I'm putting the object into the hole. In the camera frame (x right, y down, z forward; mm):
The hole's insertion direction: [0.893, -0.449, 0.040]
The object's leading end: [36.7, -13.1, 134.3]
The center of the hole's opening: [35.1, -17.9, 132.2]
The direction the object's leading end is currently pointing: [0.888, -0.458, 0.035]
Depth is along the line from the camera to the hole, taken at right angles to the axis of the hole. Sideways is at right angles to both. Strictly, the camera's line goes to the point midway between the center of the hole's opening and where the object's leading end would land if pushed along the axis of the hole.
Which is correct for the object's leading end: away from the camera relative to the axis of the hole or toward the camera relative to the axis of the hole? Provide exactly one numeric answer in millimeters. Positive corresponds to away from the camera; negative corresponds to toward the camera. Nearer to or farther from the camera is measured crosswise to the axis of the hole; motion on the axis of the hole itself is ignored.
+2.2
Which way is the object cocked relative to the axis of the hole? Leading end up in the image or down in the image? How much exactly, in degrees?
Up, 1°
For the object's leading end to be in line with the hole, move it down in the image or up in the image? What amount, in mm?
Up, 5.0 mm
